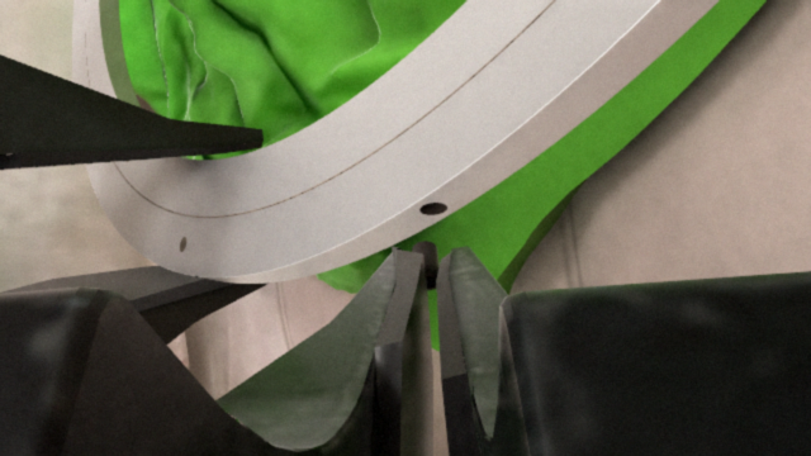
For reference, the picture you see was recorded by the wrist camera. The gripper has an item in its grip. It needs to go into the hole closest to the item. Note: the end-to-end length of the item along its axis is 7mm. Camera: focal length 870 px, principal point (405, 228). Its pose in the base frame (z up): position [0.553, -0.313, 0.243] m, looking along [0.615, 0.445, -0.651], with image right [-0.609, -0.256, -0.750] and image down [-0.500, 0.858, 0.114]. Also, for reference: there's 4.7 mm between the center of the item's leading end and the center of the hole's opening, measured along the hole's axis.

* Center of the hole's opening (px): (433, 208)
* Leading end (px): (424, 249)
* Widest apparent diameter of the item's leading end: 25 px
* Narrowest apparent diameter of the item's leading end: 17 px
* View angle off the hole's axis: 64°
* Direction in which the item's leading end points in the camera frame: [-0.06, -0.71, 0.70]
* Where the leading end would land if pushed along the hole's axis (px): (422, 224)
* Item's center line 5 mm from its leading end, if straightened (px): (427, 278)

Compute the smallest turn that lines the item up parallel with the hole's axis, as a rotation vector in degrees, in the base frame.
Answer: [-11, -6, -15]

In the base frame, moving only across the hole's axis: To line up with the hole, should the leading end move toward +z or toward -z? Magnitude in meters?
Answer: 0.0016 m +z

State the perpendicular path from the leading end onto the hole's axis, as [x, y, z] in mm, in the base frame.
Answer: [-2.8, -4.7, 1.6]

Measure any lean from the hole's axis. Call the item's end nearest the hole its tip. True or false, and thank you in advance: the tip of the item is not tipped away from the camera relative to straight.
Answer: False

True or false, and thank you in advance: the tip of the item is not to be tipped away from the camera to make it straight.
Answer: True

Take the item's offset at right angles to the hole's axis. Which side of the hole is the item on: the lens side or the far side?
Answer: the far side

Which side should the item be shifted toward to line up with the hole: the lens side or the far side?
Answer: the lens side
